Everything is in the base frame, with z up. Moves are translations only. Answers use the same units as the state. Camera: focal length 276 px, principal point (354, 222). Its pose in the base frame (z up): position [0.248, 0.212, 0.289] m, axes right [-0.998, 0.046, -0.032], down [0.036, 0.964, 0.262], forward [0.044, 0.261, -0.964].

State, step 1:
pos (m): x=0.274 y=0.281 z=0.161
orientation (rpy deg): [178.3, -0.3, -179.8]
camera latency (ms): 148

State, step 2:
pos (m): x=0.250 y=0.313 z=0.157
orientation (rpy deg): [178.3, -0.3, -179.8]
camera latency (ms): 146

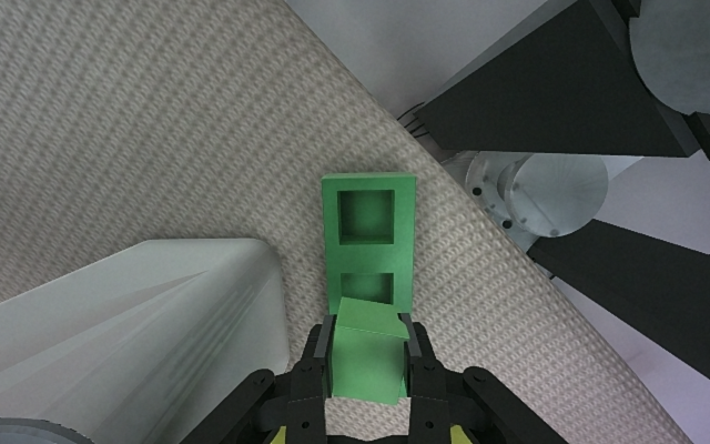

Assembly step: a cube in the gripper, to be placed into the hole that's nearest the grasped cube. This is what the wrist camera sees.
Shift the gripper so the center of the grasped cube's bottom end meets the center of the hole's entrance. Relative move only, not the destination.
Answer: x=-0.001 y=-0.002 z=-0.034
